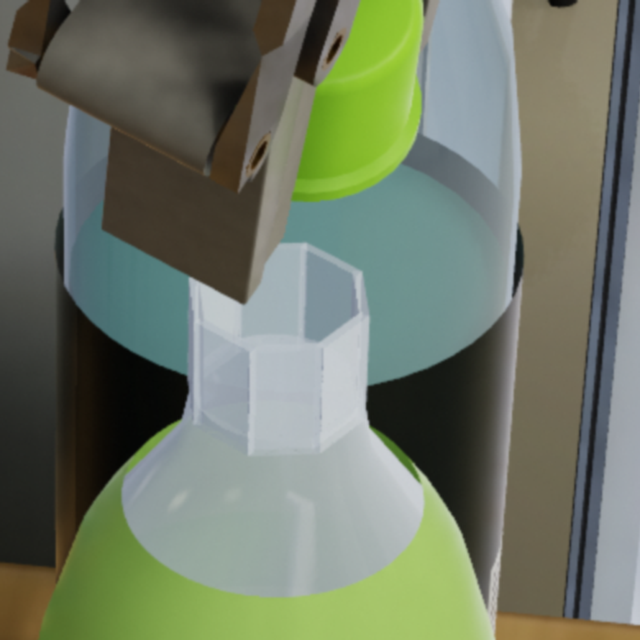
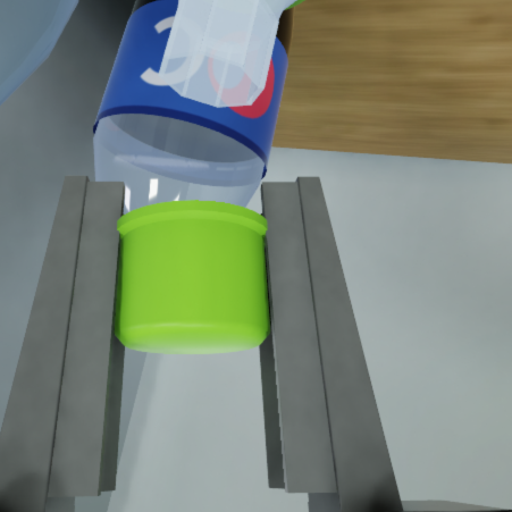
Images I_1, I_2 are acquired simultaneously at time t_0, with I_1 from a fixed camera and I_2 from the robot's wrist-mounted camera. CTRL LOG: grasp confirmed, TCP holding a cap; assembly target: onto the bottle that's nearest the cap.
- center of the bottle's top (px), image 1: (279,295)
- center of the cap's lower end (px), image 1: (300,105)
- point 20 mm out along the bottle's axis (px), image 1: (282,183)
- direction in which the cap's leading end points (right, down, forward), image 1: [-0.05, 0.57, 0.82]
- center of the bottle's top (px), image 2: (209,82)
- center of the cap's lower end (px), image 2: (192,232)
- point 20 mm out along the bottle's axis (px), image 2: (190,156)
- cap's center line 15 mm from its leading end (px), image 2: (192,303)
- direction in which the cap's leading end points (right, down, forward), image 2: [-0.01, -0.89, 0.46]
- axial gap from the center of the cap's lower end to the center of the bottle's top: 38.2 mm
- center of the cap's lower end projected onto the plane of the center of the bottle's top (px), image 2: (229,76)
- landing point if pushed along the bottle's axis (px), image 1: (292,324)
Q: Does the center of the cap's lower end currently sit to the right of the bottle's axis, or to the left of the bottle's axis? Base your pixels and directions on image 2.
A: right
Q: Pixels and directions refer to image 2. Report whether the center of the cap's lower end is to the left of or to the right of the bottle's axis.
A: right
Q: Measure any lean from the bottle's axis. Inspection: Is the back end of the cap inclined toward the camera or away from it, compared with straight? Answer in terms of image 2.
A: The back end is inclined 11° toward the camera.
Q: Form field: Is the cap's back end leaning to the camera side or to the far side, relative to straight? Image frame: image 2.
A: The back end leans 11° to the camera side.
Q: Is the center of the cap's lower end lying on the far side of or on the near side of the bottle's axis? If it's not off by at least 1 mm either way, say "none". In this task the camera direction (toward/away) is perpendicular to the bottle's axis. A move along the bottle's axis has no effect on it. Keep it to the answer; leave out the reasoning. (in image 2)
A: near side
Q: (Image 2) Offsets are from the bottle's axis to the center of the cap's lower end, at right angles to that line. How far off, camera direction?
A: 5.0 mm too close to the camera.
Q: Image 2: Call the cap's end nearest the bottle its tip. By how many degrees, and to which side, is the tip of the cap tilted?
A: 13° to the left
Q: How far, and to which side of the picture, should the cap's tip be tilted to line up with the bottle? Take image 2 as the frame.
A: 13° to the right
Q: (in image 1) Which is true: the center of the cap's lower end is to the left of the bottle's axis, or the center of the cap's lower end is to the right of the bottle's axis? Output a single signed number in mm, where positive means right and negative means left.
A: 2.0
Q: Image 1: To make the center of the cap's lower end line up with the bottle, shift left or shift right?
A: left
